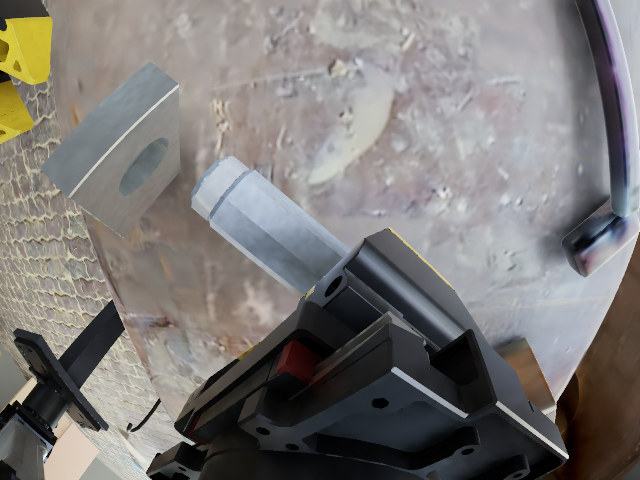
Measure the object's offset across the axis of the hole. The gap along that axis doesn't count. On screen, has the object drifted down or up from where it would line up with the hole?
Up
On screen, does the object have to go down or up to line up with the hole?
Down
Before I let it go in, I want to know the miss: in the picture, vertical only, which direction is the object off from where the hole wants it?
Up
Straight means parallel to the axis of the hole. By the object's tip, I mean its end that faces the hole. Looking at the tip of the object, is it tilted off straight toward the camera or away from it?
Away
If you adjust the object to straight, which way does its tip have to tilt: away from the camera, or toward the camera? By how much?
Toward the camera, 4 degrees
